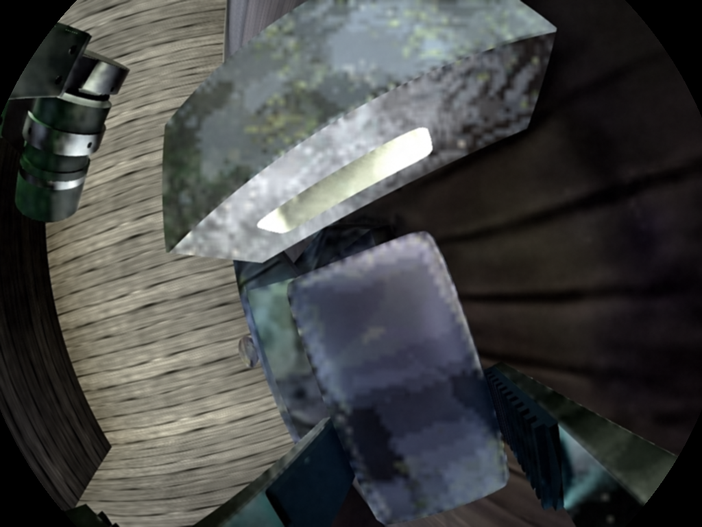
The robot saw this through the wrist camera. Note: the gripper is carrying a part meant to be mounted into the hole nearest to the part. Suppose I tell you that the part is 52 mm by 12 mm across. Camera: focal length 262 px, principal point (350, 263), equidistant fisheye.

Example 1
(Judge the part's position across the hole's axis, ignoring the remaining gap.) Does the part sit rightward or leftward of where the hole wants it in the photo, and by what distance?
Leftward, 4.1 mm
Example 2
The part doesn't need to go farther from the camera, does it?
No, it doesn't.
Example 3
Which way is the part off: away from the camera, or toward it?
away
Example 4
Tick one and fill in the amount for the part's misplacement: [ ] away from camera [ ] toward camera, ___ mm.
Away from camera, 17.3 mm
